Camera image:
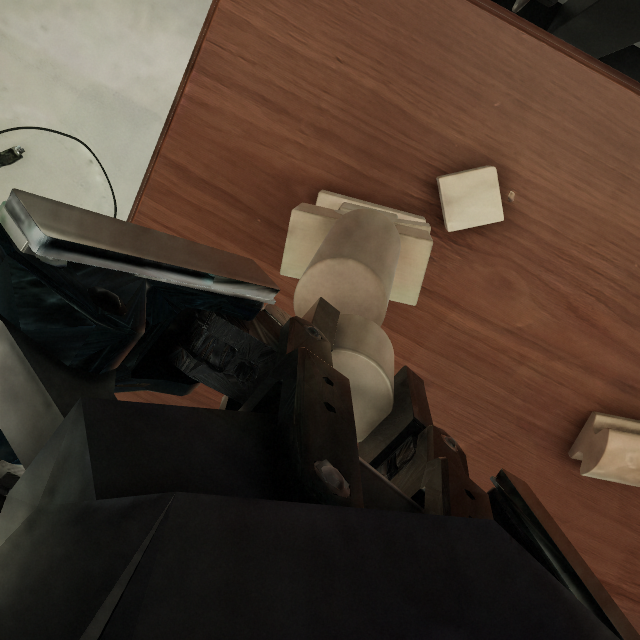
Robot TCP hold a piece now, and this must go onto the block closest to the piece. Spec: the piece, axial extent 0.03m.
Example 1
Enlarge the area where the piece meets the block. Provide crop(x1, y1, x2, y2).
crop(260, 250, 520, 510)
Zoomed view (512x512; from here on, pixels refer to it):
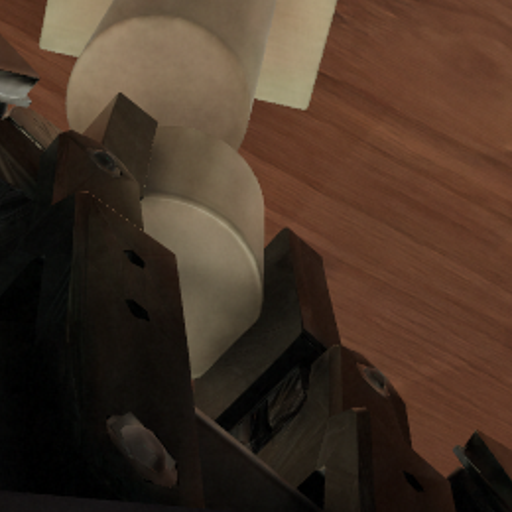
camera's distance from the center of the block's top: 19.2 cm
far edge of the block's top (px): (137, 192)
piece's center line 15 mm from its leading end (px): (166, 247)
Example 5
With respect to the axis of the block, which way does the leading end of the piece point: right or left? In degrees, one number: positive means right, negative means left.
0
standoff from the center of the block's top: 13.8 mm
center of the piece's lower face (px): (173, 209)
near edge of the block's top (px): (177, 16)
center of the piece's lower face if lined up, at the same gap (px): (150, 130)
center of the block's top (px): (157, 106)
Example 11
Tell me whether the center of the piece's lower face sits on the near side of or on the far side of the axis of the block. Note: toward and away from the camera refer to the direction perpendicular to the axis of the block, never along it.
far side
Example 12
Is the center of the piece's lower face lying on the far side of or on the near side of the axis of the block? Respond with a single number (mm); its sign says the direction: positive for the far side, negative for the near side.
12.0
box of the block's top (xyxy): [66, 15, 248, 193]
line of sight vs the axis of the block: 16°
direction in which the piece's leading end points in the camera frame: [0.12, -0.32, 0.94]
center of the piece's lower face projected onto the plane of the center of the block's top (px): (179, 181)
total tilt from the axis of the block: 2°
